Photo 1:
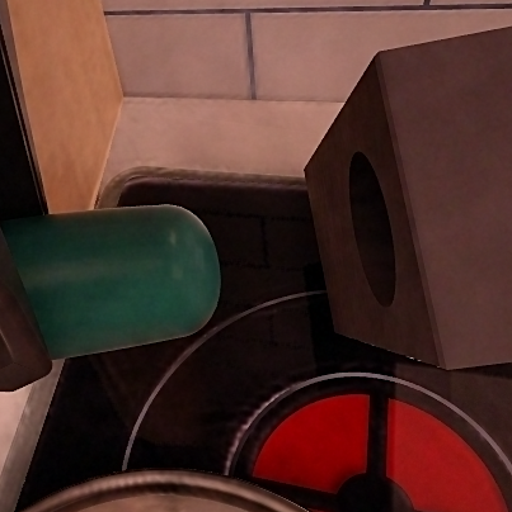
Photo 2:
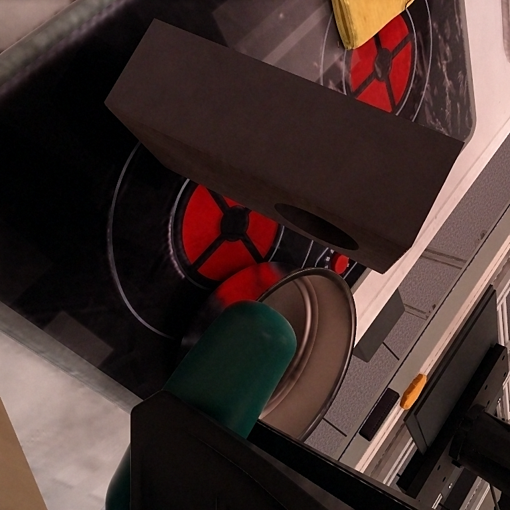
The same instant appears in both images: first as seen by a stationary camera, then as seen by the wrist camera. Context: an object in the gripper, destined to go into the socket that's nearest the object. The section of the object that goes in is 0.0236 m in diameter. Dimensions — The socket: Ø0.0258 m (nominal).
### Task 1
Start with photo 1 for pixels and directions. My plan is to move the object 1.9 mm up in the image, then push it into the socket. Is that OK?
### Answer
No. Tilt the object's tail end 3 degrees closer to the camera, pivoting on its leading end. Then make that move, and slide it straight in.
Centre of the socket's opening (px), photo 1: (370, 229)
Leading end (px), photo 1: (218, 263)
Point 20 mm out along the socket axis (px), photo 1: (247, 248)
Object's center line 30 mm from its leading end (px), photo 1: (49, 287)
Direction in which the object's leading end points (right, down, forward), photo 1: [0.97, -0.16, -0.20]
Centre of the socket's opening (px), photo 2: (315, 227)
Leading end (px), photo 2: (272, 308)
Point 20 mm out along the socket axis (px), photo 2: (281, 291)
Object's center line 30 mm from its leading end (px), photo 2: (214, 404)
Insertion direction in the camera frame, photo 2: [0.48, -0.88, 0.08]
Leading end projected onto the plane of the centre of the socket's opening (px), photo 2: (315, 228)
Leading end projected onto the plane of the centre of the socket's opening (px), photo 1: (372, 240)
